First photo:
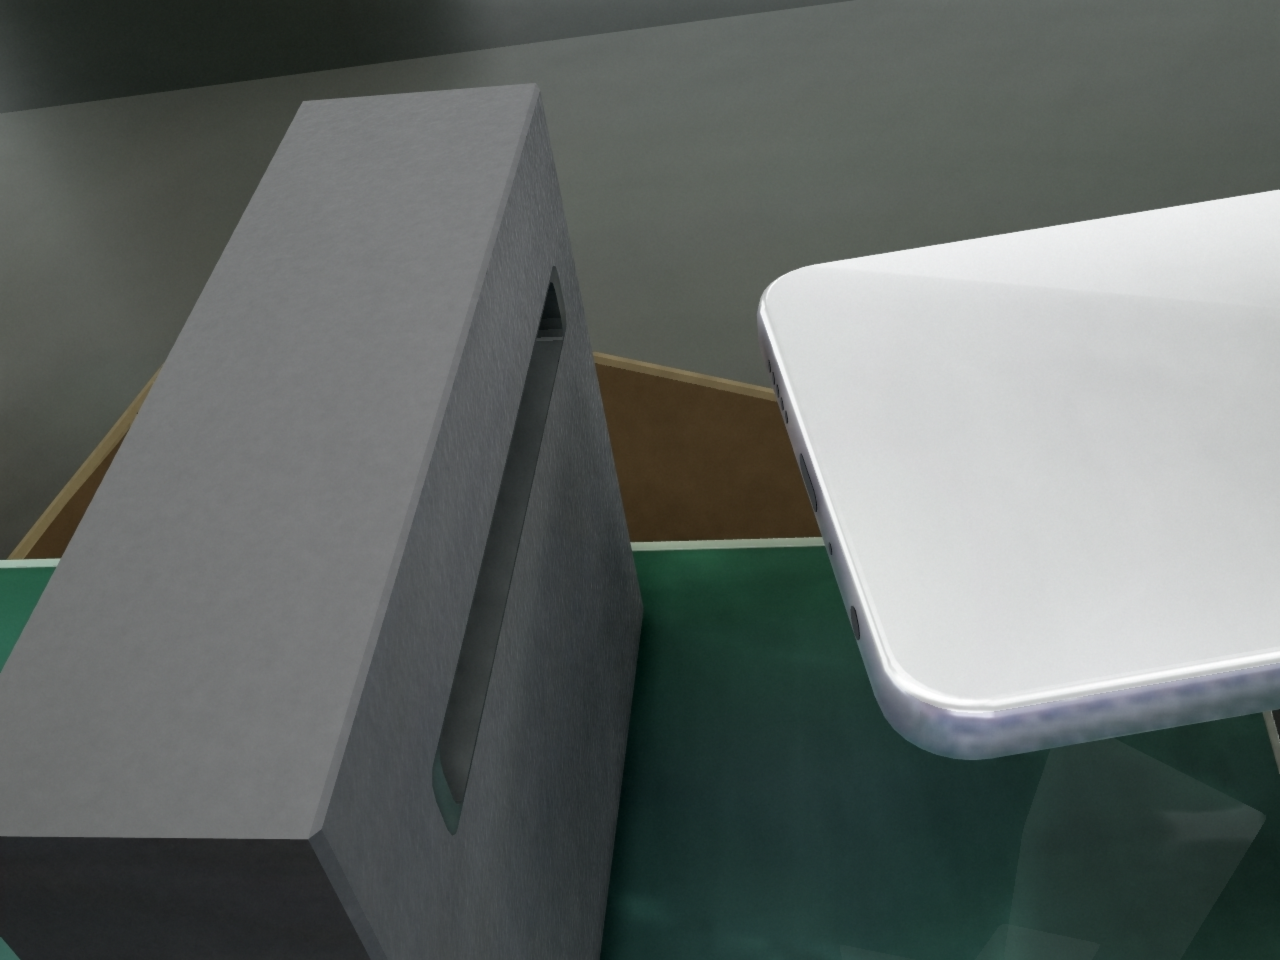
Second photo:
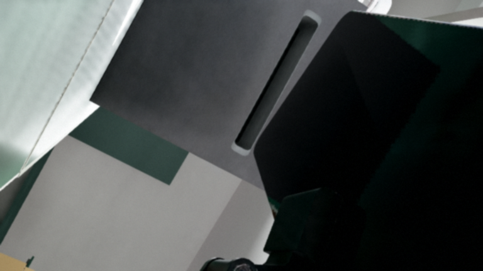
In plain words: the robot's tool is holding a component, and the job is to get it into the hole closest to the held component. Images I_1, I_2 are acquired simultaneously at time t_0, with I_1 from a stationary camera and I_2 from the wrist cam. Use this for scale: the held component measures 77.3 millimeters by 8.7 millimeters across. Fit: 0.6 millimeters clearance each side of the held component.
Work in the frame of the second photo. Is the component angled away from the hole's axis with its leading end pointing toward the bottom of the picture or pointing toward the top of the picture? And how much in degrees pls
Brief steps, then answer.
Leading end at (303, 86)
50 mm back along its center line: (335, 115)
If it were straight, that would be at (356, 89)
The difference has a component of 27.0 px toward the bottom of the picture
At about 2.86 px/mm, that's 27.0 / 2.86 = 9.4 mm
Its rear end leans asin(9.4 / 50) = 11° that way, so its leading end points toward the top of the picture
=> 11° up
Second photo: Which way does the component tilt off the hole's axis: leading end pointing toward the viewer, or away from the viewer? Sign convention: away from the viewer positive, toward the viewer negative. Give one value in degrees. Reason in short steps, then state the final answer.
Leading end at (303, 86)
50 mm back along its center line: (335, 115)
If it were straight, that would be at (356, 89)
The difference has a component of 17.0 px toward the viewer
At about 2.62 px/mm, that's 17.0 / 2.62 = 6.5 mm
Its rear end leans asin(6.5 / 50) = 7° that way, so its leading end points away from the viewer
=> 7
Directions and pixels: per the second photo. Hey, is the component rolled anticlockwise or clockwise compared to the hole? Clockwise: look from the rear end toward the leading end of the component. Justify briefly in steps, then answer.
Across its leading end, its midline runs from (262, 146) to (348, 21)
Matched to the hole, that would run from (264, 147) to (346, 19)
So it's rolled about 2° clockwise
=> Clockwise
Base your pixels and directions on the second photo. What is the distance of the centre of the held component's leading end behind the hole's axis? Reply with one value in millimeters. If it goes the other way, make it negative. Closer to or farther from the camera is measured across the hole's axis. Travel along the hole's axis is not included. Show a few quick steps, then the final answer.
The second photo: leading end at (303, 86), hole at (276, 83)
The first photo: leading end at (807, 484), hole at (512, 505)
Let g be the gap along the axis, d the offset away from the second photo's camera, and s the offset downward in the second photo
s ≈ 0.6 mm
In the second photo it looks 12.5 mm out along the axis: 0.31 g + 0.95 d = 12.5
In the first photo it looks 33.2 mm out along the axis: 0.97 g - 0.23 d + 0.08 s = 33.2
Solving: g = 34.6 mm, d = 1.9 mm
=> 1.9
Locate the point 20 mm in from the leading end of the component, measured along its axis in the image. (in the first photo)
(982, 456)
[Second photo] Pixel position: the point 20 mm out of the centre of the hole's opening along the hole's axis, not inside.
(289, 83)
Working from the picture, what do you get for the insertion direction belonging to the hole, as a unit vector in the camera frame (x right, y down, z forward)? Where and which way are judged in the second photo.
[-0.23, -0.13, 0.96]
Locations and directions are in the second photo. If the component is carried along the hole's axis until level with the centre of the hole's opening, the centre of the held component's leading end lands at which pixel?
(280, 84)
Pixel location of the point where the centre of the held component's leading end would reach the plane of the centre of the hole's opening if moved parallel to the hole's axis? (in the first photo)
(508, 494)
